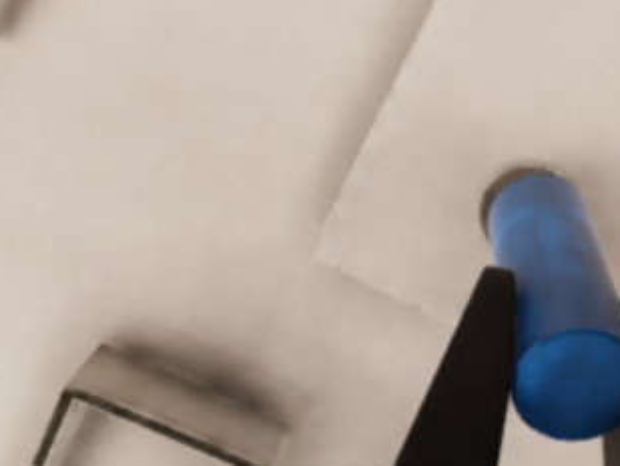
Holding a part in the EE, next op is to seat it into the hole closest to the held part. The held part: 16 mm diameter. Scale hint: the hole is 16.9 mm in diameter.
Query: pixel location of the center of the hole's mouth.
(528, 214)
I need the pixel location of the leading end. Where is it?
(538, 218)
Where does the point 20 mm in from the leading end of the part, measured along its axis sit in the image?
(551, 276)
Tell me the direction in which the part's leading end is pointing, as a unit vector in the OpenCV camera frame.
[-0.07, -0.48, 0.88]
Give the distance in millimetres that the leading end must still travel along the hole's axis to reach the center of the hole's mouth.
Hard to tell when looking along the axis: about 14 to 34 mm. A side view would help.
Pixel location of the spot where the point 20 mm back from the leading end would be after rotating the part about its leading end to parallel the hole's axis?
(550, 253)
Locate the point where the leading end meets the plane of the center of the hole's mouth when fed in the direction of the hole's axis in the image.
(528, 191)
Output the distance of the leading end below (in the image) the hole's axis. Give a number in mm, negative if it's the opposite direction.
-4
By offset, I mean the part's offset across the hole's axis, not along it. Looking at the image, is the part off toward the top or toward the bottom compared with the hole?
It's off toward the top of the image.
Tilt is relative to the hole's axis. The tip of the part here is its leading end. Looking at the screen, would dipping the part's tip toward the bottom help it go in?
Yes
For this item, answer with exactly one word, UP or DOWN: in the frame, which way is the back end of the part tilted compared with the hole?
DOWN
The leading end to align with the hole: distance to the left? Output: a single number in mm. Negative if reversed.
0
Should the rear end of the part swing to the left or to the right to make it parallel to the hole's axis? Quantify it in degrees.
1° left
